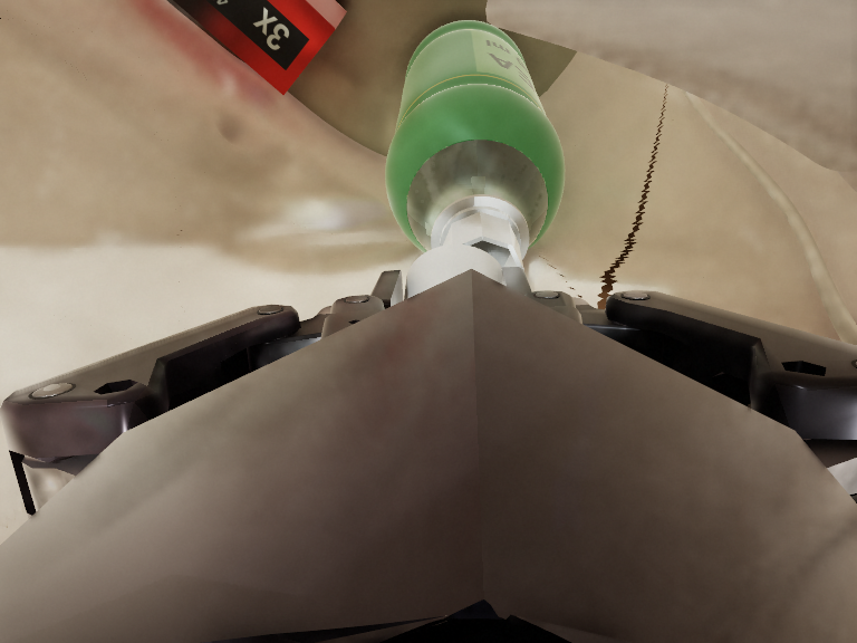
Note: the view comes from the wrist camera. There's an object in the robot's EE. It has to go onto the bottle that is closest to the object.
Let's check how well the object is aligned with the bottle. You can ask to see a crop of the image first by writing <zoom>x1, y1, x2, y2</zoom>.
<zoom>330, 200, 540, 410</zoom>
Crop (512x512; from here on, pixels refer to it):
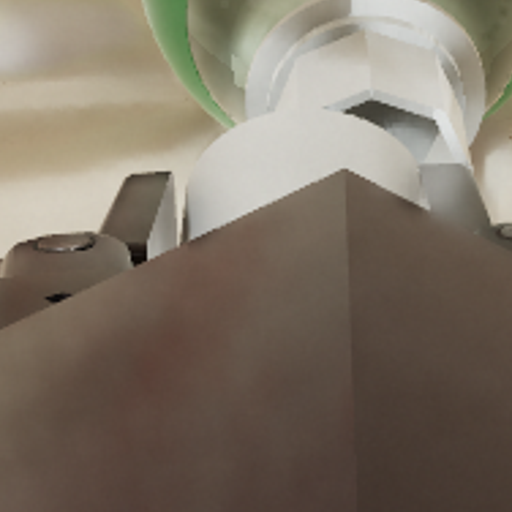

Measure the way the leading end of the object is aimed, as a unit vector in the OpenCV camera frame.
[0.04, -0.68, 0.73]

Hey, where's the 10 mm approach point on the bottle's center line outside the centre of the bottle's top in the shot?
(374, 222)

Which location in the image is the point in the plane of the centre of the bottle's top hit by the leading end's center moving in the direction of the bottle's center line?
(306, 192)

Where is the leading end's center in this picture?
(306, 208)

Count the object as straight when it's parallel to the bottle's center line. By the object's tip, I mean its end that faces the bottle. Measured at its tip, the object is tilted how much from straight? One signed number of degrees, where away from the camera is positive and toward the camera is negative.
-6°

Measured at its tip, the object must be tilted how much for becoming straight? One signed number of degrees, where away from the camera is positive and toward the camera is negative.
+6°

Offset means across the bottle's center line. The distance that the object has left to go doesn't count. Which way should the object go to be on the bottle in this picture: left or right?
right

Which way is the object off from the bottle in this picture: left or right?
left

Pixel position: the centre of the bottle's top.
(371, 177)

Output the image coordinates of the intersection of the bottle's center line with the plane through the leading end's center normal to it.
(372, 193)

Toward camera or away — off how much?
1.7 mm away from the camera.

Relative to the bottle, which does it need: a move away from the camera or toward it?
toward
